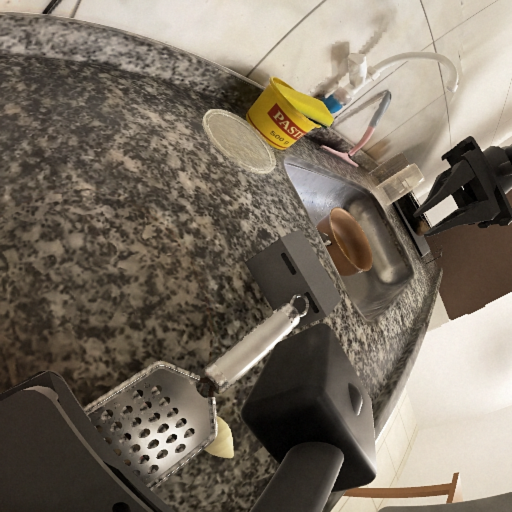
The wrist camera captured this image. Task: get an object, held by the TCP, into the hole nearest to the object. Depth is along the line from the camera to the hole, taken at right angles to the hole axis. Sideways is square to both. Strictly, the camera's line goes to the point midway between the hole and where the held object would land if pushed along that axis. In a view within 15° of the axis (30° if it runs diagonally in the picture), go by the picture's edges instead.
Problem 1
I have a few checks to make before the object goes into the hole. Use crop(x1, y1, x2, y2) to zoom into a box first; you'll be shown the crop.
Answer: crop(240, 270, 340, 370)
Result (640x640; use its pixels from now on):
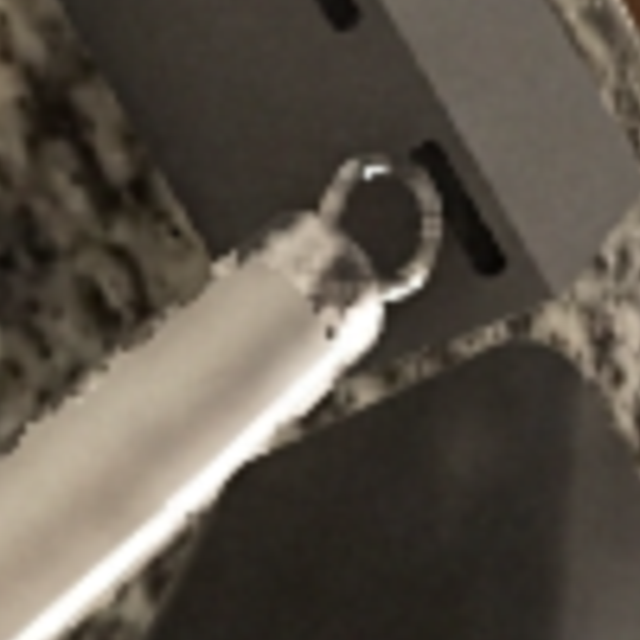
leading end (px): (429, 181)
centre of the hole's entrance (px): (458, 209)
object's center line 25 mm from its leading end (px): (328, 275)
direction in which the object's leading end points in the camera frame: [0.64, -0.37, 0.67]
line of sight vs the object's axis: 44°
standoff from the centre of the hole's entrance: 0 mm
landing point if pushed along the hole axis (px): (429, 180)
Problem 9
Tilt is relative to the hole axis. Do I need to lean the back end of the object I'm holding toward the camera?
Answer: Yes.
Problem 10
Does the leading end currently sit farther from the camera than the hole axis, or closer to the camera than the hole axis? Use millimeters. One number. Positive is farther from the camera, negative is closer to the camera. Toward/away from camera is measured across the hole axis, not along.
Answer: 0
